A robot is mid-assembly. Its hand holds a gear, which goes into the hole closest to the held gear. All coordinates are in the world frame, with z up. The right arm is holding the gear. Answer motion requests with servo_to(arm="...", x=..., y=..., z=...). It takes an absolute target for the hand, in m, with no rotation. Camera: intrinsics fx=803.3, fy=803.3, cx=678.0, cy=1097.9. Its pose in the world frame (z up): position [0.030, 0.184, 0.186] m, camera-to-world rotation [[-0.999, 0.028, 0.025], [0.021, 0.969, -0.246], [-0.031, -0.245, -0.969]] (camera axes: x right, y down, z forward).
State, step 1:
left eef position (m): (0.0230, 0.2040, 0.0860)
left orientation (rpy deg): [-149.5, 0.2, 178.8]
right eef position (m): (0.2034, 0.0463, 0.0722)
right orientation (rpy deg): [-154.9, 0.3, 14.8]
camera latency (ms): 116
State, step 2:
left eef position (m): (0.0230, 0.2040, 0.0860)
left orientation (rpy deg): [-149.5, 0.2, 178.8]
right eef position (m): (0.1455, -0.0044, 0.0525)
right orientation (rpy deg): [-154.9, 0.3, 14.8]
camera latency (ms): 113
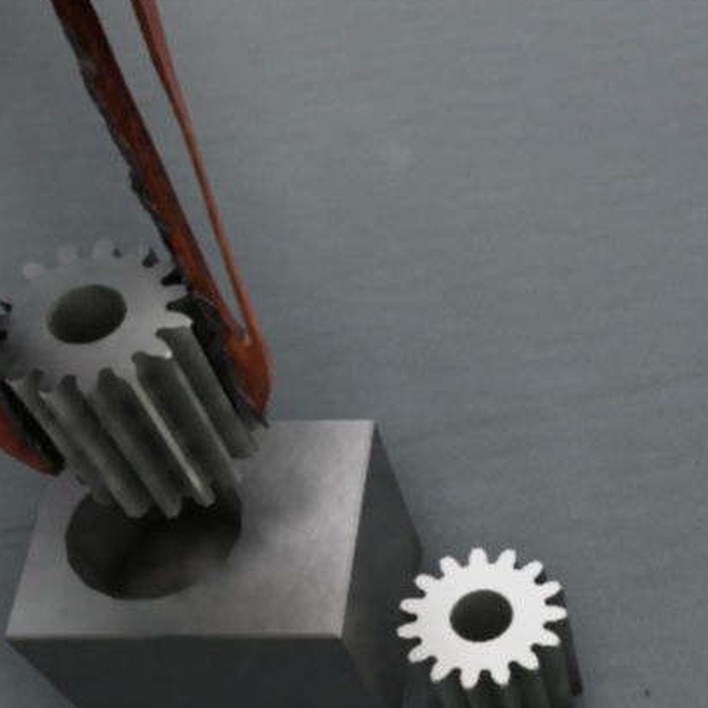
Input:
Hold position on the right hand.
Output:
servo_to(arm="right", x=0.1455, y=-0.0044, z=0.0525)
